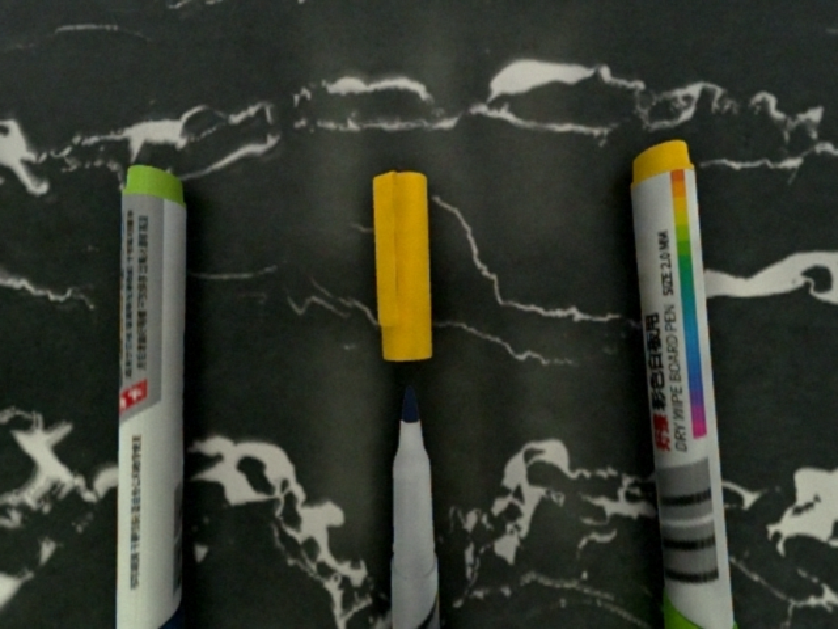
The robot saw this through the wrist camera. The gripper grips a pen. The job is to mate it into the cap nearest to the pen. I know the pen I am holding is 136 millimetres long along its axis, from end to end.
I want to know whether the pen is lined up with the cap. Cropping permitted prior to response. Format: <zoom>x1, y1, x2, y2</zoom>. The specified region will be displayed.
<zoom>280, 330, 510, 560</zoom>
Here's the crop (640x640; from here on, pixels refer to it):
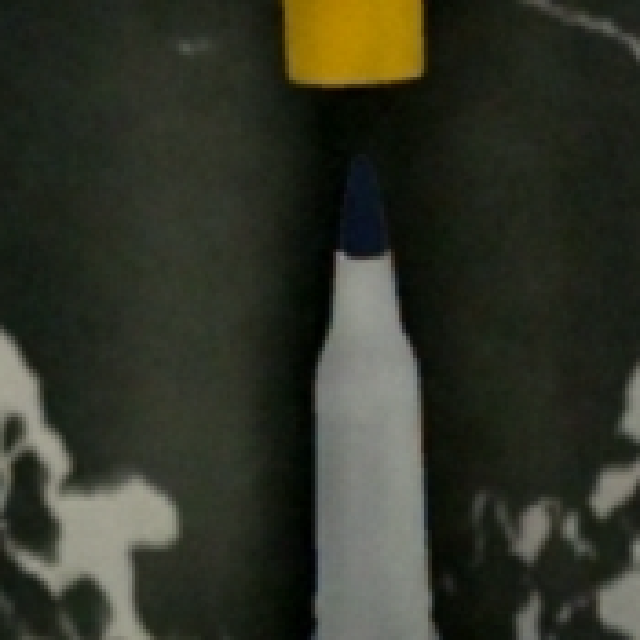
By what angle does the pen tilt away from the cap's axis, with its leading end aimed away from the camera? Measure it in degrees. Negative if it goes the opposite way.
1
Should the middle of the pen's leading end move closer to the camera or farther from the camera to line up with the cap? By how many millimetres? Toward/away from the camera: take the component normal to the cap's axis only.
Can't tell exactly from this view: probably between 3.0 mm closer and 8.0 mm farther. I'd look again from closer, or from another side.
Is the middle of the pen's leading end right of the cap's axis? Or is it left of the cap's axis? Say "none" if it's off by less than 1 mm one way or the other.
none
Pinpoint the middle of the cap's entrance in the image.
[356, 75]
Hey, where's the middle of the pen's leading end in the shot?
[361, 156]
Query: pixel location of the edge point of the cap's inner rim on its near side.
[356, 83]
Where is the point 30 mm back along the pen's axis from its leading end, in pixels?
[371, 547]
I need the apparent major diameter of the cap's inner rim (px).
115 px
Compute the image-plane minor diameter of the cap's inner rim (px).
14 px
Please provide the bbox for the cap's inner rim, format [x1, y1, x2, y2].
[298, 68, 413, 83]
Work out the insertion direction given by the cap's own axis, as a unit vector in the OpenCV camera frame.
[-0.04, -1.00, 0.04]
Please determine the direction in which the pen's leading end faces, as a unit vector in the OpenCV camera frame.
[-0.03, -1.00, 0.05]
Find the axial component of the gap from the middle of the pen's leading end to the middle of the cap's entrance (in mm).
6.4 mm
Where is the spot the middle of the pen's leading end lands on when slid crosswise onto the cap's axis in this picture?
[359, 155]
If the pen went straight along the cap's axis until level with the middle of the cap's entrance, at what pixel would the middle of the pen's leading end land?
[358, 75]
